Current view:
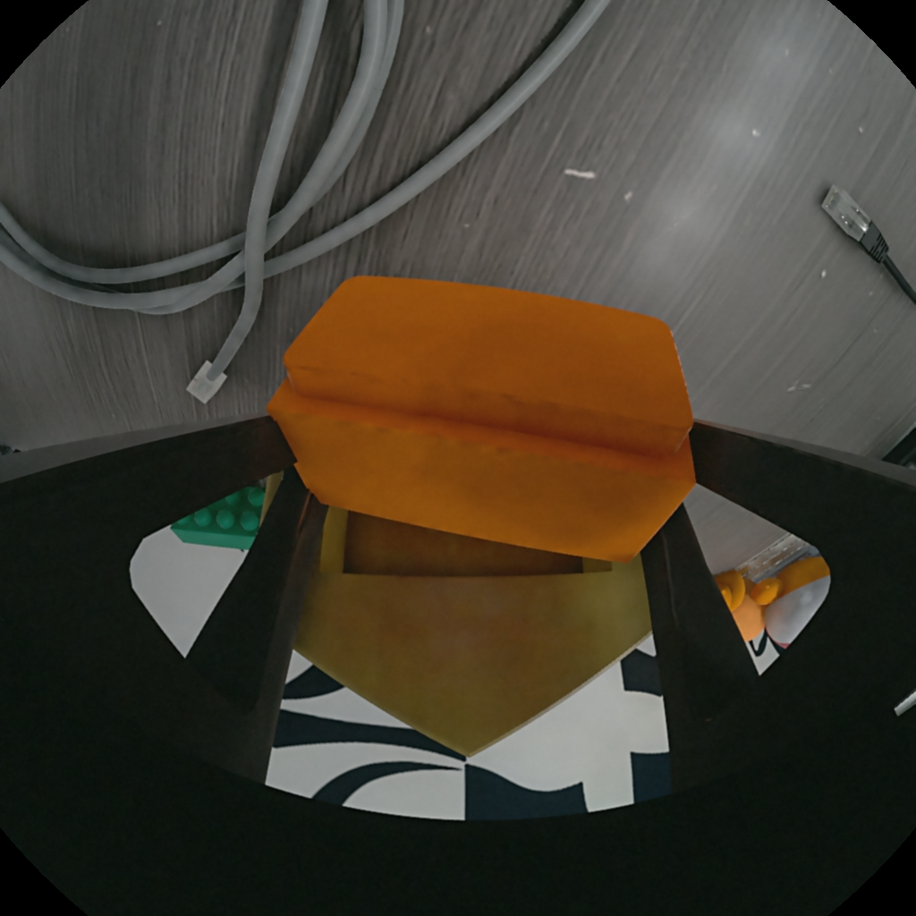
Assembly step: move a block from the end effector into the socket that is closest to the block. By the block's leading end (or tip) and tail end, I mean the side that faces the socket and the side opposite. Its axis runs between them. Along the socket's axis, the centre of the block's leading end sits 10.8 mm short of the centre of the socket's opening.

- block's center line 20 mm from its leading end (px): [487, 399]

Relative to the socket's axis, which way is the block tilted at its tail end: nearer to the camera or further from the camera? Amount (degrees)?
9.8 degrees further

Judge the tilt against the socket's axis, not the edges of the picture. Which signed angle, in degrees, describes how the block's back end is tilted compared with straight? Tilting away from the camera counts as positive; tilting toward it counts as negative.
+9.8°
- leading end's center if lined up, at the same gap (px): [470, 482]
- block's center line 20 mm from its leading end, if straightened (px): [491, 415]
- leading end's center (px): [482, 465]
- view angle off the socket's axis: 20.7 degrees

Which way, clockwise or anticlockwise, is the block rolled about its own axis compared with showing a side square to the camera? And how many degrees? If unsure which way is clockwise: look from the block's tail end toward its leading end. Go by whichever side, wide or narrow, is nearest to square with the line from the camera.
6.8 degrees clockwise

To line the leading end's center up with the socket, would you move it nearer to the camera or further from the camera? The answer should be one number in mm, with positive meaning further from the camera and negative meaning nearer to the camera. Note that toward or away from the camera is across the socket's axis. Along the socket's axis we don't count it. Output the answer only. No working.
-4.1

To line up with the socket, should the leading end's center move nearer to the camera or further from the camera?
nearer
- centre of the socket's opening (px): [467, 500]
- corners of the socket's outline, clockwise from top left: [336, 432], [593, 435], [612, 571], [319, 571]
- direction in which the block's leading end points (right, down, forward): [0.00, 0.60, 0.80]

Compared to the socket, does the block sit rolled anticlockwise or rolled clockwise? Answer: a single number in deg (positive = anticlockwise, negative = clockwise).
-13.0

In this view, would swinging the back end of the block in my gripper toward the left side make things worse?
Yes

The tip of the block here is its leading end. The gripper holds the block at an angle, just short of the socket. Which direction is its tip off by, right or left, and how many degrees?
Right, 3.1 degrees
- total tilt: 10.3 degrees
